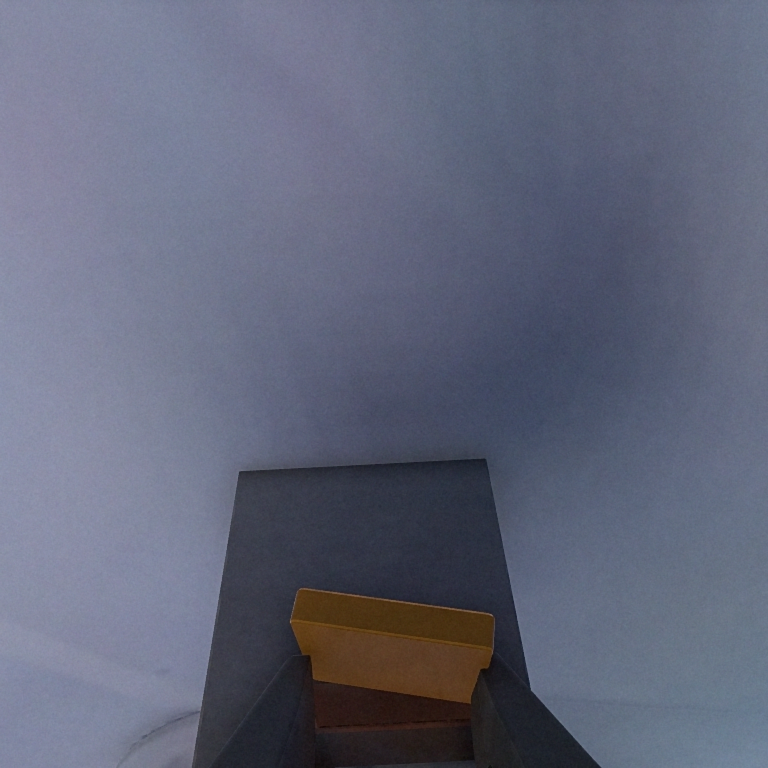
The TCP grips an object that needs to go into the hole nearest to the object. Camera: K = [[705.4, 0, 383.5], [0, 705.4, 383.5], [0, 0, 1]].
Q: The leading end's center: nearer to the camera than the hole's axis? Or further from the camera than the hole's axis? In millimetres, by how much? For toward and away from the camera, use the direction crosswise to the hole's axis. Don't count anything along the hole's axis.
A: Further, 2.4 mm
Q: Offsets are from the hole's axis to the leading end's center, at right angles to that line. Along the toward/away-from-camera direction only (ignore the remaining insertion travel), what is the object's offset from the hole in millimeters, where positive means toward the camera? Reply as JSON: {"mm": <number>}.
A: {"mm": -2.4}
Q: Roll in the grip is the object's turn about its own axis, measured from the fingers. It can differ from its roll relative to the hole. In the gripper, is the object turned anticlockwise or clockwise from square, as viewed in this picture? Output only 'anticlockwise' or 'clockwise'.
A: clockwise
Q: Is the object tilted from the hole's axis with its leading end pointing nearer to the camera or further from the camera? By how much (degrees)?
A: Further, 11 degrees
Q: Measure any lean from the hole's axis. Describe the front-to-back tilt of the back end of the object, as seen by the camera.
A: Leaning toward the camera
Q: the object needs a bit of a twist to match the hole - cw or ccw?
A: ccw
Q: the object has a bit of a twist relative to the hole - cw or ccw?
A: cw
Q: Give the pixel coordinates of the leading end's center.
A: [395, 676]
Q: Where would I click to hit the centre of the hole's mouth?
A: [397, 701]
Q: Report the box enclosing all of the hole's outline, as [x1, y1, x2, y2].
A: [306, 675, 490, 728]
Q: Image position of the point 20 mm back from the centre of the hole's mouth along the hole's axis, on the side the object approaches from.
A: [393, 635]
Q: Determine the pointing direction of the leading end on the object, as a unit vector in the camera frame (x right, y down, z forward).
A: [0.03, 0.62, 0.79]
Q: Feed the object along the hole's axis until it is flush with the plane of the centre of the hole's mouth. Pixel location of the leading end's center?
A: [396, 686]
